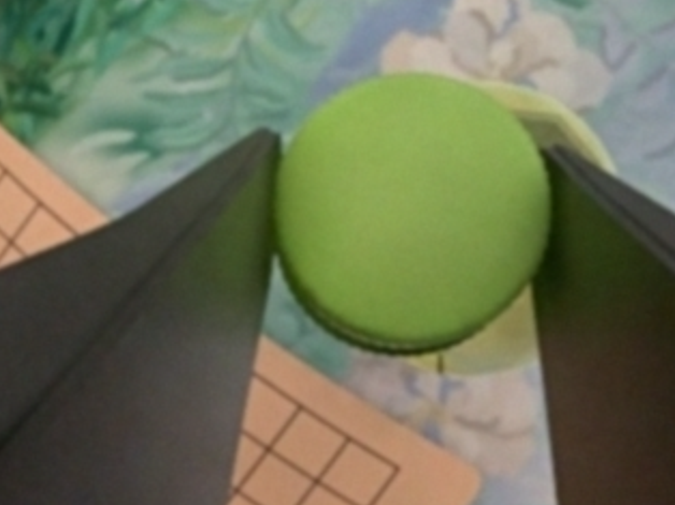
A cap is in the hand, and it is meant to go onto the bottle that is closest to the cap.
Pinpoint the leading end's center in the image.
[403, 228]
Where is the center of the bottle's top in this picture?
[521, 188]
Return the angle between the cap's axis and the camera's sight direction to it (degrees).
8
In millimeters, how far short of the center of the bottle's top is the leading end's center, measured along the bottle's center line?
Can't tell exactly when looking along the axis: about 9 to 22 mm. A side view would help.
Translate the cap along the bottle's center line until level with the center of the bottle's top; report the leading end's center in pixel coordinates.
[399, 240]
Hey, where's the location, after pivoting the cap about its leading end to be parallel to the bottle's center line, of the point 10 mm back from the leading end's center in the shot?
[406, 218]
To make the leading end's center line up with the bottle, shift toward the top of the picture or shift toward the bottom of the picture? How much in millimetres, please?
7.5 mm up
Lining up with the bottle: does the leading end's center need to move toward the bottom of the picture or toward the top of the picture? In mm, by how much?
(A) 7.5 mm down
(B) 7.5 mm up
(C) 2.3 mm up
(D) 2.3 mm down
B
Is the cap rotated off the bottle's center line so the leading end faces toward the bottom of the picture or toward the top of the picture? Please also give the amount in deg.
1 degree down
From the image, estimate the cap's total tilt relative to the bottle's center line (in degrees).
2
